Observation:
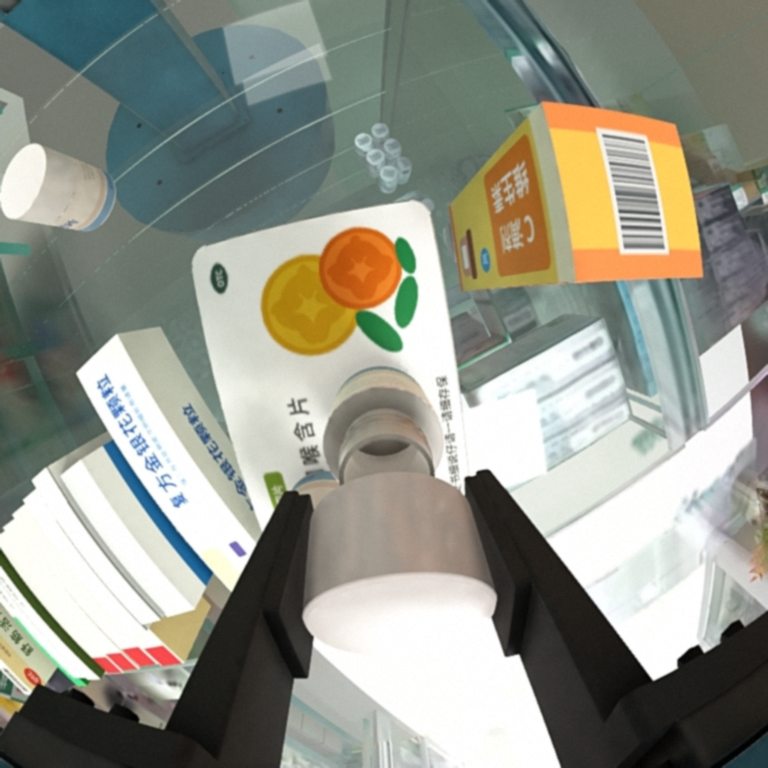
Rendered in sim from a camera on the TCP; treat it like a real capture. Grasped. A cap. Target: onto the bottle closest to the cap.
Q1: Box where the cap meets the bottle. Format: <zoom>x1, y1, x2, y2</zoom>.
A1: <zoom>250, 380, 520, 650</zoom>
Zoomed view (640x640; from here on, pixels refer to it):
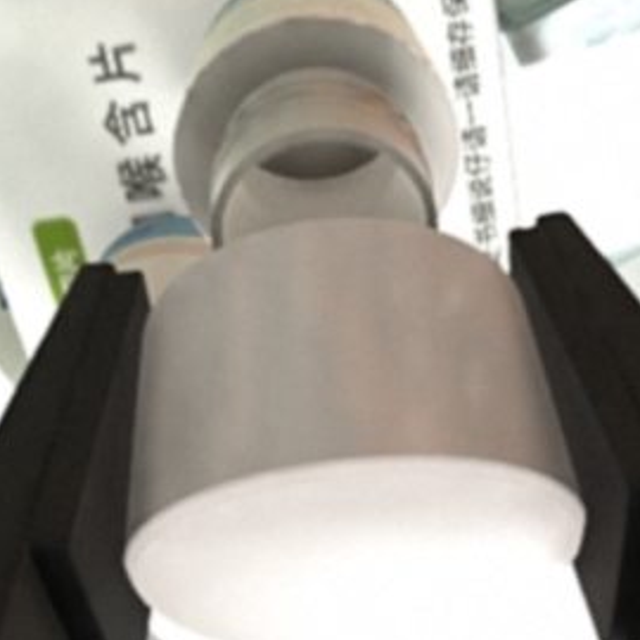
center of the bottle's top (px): [324, 234]
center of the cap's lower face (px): [336, 353]
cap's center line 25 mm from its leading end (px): [358, 566]
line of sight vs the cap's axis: 51.8°
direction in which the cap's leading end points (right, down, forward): [-0.06, -0.50, 0.87]
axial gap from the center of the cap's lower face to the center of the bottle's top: 13 mm
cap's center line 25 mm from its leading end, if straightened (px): [352, 518]
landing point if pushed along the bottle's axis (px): [330, 294]

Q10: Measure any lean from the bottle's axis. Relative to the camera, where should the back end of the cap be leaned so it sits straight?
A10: Toward the camera

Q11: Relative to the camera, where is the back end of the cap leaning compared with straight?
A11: Away from the camera

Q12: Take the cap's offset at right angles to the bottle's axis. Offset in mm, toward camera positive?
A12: -8 mm

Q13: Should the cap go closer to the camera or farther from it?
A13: Closer
